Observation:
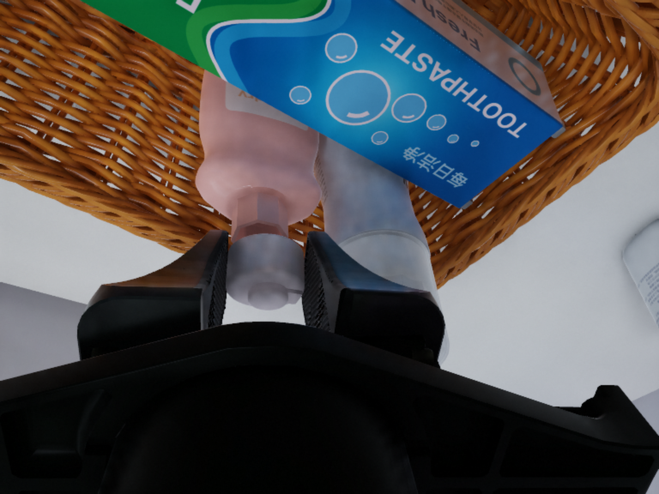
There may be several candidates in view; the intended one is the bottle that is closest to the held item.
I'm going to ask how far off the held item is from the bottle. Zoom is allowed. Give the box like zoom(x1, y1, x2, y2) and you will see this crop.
zoom(200, 170, 350, 320)
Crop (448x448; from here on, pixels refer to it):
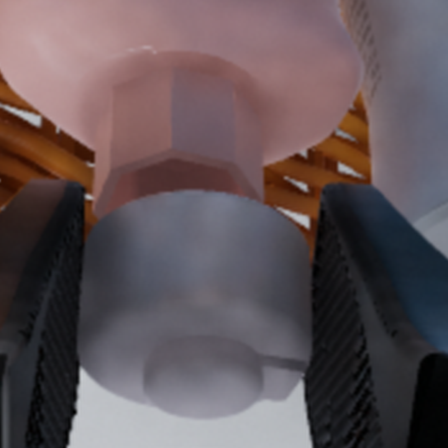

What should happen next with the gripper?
Swing the held item's tail end 8 degrees toward the viewer, pivoting on its leading end. Shift the held item 2.2 mm to the left and 4.3 mm away from the viewer. Then slide it straight on.

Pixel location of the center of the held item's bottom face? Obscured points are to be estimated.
(197, 248)

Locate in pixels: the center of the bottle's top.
(178, 207)

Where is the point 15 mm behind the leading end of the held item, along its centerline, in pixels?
(194, 366)

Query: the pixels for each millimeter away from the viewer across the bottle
5.6

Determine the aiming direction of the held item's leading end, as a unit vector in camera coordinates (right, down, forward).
[-0.04, -0.84, 0.54]

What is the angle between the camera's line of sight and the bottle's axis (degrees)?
48 degrees

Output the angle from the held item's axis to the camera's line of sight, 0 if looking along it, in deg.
58 degrees

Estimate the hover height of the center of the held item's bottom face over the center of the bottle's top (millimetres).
10.1 mm

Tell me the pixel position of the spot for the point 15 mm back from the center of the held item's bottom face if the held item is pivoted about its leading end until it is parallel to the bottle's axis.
(198, 356)

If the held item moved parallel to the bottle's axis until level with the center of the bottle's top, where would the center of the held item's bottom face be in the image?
(197, 182)
